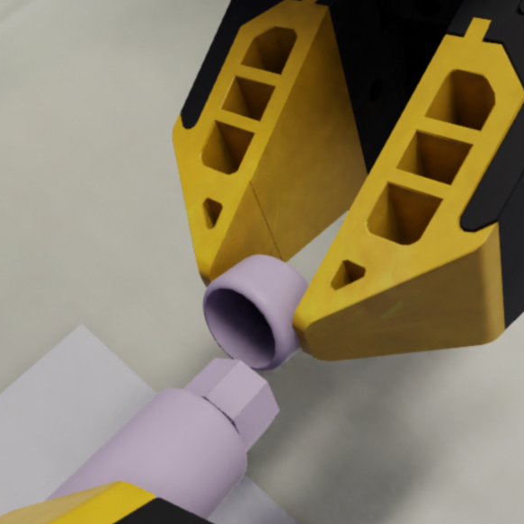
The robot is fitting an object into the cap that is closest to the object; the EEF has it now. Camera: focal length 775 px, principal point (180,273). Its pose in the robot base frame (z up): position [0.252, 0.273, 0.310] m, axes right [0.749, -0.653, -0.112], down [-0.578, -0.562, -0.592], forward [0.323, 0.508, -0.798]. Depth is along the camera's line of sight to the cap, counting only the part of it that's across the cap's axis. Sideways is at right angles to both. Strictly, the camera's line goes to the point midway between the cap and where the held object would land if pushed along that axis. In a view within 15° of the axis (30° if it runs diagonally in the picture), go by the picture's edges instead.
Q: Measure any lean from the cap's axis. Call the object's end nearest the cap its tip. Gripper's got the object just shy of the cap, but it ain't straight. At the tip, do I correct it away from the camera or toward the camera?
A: Toward
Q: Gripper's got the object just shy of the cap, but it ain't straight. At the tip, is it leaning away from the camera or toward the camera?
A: Away
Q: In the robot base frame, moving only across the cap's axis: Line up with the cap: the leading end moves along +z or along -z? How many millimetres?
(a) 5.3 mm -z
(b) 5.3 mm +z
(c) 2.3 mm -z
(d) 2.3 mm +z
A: b
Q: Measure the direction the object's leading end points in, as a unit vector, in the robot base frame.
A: [0.95, 0.20, -0.25]
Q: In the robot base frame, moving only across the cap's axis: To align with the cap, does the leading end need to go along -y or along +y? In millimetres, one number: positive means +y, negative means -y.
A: 8.4
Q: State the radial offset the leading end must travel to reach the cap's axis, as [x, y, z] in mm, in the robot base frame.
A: [0.6, 8.4, 5.3]
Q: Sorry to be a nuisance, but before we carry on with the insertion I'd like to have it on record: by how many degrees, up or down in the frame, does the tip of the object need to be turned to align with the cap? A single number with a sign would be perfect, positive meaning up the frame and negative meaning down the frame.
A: -5°
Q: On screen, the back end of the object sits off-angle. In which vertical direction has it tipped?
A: Down
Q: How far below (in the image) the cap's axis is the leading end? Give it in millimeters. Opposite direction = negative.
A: 9.9
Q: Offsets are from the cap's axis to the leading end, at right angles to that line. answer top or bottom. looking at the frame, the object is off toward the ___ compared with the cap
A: bottom
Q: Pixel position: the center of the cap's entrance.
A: (239,328)
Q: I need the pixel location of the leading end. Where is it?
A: (241,392)
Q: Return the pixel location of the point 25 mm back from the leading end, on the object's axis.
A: (160,479)
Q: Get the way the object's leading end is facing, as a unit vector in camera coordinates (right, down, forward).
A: [0.61, -0.51, 0.61]
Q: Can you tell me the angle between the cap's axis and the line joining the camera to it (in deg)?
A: 55°
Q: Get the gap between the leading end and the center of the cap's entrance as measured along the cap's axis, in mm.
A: 7.9 mm
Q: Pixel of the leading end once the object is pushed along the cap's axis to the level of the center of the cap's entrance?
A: (267,370)
